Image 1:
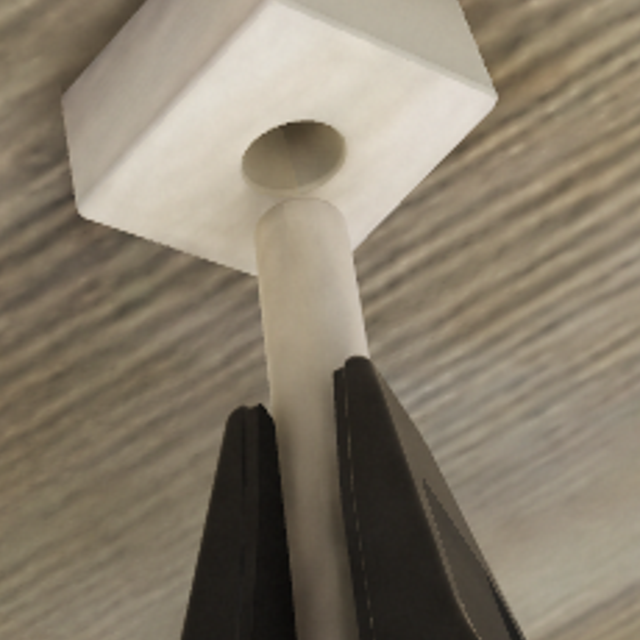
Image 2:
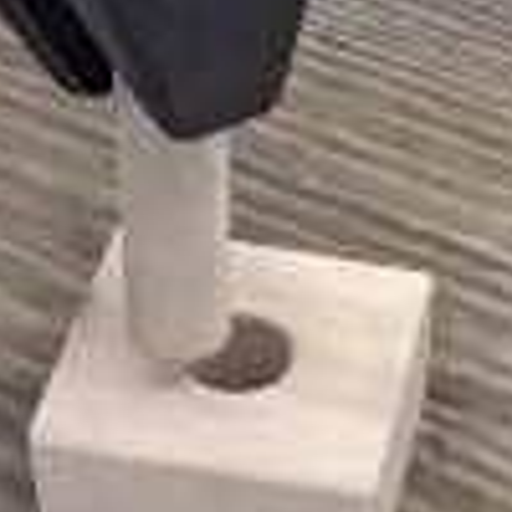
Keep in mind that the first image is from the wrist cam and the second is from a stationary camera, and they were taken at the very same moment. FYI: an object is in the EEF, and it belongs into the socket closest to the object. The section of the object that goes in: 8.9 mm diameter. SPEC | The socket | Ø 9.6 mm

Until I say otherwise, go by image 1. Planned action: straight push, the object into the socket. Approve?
Not yet. Swing the object's rear end 4.8° right and 4.8° away from the camera, pivoting on its leading end. Move the object 1.2 mm right and 5.1 mm toward the camera. Then slide it straight in.

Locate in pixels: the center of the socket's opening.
[294, 161]

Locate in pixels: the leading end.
[299, 228]

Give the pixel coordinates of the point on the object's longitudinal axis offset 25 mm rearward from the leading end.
[334, 454]

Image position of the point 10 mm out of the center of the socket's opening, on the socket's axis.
[317, 245]

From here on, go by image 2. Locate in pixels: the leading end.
[178, 335]

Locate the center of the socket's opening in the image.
[236, 349]

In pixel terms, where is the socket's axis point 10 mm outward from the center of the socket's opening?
[233, 261]

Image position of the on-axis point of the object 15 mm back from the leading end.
[173, 182]

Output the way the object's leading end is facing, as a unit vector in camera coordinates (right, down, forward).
[-0.05, 0.69, 0.72]

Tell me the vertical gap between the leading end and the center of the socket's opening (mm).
3.5 mm

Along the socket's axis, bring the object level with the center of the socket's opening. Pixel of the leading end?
[180, 365]

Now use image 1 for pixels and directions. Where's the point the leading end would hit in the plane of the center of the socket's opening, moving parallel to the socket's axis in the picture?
[292, 200]

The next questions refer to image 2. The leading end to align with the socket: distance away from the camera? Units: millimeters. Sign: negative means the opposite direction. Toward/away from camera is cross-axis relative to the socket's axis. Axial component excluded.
1.8

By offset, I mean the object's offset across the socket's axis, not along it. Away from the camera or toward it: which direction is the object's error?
Toward the camera.
